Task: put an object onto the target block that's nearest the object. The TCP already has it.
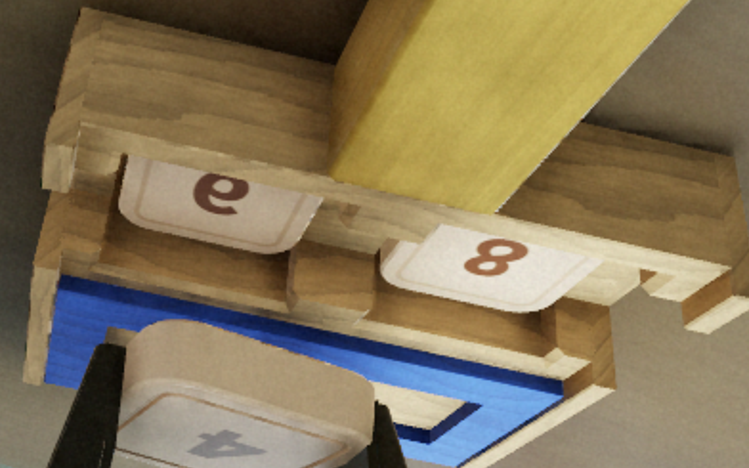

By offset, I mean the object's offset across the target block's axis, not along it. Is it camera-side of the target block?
Yes.
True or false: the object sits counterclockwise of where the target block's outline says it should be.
False.
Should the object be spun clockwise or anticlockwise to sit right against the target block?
anticlockwise
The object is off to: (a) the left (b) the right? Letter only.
b
